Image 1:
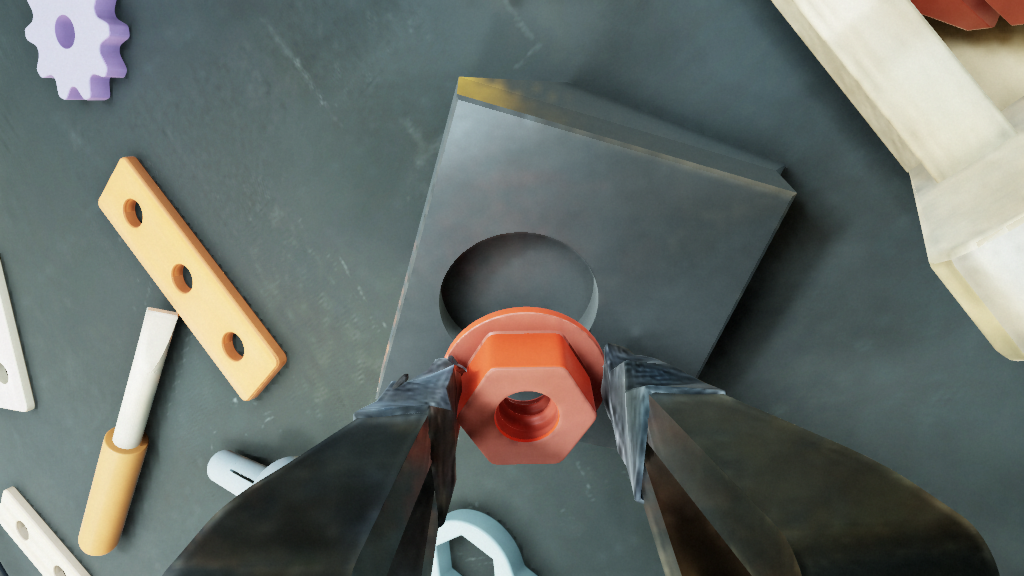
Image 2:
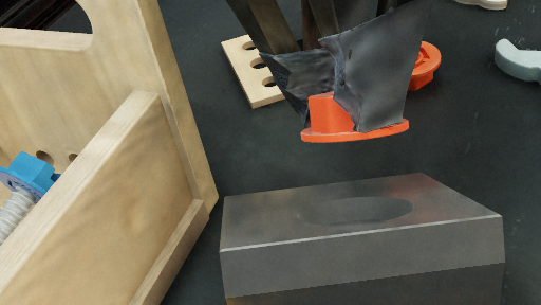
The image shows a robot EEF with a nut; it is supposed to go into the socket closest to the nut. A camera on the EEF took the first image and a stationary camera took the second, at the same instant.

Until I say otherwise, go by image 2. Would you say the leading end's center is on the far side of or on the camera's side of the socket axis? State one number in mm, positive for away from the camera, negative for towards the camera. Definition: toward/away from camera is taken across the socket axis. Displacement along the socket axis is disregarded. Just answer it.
1.1
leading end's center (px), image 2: (354, 134)
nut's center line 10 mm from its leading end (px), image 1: (526, 406)
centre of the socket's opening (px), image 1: (518, 304)
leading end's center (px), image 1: (523, 375)
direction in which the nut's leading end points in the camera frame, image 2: [0.13, 0.98, 0.14]
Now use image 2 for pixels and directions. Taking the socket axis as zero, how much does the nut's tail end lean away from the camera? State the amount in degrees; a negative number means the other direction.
-1
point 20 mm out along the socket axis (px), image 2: (349, 149)
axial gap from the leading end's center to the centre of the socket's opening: 24.5 mm
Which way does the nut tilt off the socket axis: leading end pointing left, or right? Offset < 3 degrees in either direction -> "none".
none
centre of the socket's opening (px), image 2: (355, 210)
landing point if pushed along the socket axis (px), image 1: (518, 312)
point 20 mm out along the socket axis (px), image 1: (522, 353)
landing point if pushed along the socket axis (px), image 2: (361, 208)
